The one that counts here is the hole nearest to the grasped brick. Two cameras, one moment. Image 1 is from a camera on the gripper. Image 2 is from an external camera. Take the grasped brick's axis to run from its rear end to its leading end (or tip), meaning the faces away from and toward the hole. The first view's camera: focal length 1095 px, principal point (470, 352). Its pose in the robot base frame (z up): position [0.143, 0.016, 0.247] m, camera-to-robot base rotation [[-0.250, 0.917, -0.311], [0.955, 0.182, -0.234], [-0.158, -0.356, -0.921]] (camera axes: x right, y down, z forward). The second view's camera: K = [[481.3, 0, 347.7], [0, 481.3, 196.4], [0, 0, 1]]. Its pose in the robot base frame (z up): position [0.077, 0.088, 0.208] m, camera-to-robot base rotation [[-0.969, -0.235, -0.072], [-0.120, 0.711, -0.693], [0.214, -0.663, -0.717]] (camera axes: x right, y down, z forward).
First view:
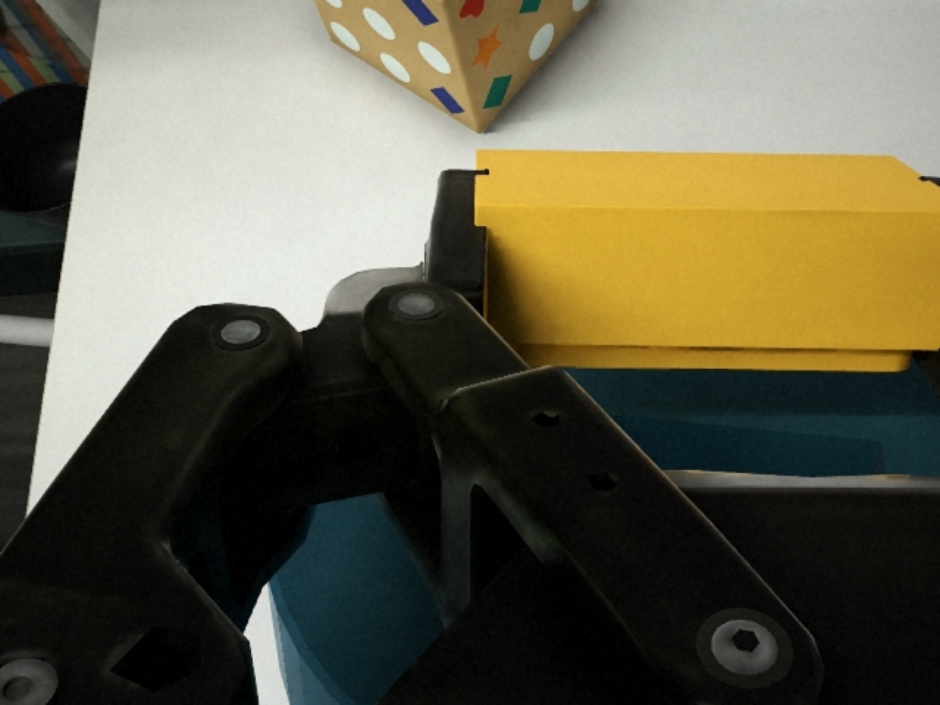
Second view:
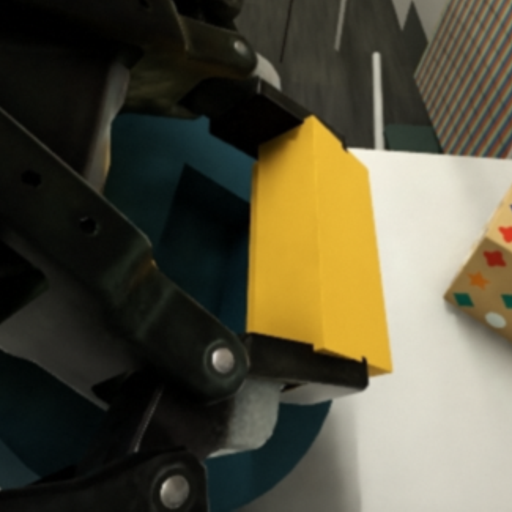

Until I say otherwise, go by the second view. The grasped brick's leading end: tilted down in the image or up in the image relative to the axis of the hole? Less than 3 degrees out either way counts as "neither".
Up
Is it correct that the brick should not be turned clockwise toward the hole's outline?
No
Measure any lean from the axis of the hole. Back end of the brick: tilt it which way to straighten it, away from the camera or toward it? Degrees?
Toward the camera, 7.3°
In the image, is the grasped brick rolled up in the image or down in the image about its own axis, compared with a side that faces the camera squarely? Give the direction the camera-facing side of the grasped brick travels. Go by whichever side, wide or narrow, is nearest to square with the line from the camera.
Up
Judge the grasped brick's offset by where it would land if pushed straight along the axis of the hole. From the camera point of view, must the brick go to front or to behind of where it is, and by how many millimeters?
To front, 7.0 mm
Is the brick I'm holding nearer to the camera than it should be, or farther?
It's farther than it should be.
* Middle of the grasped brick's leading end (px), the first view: (687, 334)
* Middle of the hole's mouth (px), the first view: (671, 484)
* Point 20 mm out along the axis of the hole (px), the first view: (685, 375)
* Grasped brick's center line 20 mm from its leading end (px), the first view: (700, 204)
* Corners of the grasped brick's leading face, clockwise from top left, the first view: (490, 300), (856, 306), (916, 374), (492, 367)
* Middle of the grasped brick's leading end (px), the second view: (279, 263)
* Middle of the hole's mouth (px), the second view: (206, 271)
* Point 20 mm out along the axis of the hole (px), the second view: (250, 247)
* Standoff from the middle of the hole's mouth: 20.4 mm
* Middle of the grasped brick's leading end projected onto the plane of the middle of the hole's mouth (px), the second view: (234, 286)
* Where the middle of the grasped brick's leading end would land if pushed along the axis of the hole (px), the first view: (674, 443)
